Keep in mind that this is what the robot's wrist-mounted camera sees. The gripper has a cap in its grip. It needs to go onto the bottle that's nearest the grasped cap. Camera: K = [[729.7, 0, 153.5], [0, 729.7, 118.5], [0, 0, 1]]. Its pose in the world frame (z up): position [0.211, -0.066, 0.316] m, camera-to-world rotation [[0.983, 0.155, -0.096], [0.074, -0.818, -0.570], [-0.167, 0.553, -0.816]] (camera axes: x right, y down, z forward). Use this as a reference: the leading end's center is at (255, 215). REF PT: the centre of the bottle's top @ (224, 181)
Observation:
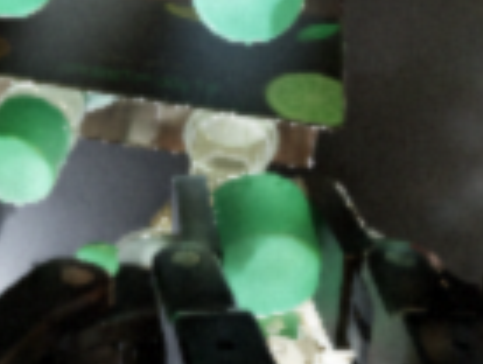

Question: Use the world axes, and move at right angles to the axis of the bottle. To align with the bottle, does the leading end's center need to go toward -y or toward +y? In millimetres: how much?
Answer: 9.7 mm -y
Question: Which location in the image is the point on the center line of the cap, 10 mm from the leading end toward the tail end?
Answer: (260, 244)
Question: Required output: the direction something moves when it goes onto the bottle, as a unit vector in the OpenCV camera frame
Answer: [0.17, -0.55, 0.82]
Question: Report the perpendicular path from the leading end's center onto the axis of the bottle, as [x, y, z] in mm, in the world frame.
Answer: [-7.8, -9.7, 0.0]
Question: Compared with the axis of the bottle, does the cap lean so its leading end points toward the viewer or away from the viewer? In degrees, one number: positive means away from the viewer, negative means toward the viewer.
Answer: 3
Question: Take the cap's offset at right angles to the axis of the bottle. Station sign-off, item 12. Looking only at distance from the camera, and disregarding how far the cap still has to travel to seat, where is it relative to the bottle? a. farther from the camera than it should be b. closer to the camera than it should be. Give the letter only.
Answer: b
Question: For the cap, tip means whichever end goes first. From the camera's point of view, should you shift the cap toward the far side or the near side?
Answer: The far side
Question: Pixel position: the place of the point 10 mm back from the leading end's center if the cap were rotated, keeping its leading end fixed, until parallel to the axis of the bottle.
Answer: (252, 246)
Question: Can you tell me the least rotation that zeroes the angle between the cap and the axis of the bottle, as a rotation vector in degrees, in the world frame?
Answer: [3, -9, 0]
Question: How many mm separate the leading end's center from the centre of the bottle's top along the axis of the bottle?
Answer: 22.4 mm
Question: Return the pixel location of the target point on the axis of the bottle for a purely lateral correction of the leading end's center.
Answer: (216, 240)
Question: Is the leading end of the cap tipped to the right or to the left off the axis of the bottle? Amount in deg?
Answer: 10° left
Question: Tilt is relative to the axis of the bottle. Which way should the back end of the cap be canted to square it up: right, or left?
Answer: It should be canted left.
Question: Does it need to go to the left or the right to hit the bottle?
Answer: left
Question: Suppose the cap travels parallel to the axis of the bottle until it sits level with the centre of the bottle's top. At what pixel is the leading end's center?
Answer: (259, 157)
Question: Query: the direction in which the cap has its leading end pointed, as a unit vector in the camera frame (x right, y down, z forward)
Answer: [0.00, -0.52, 0.85]
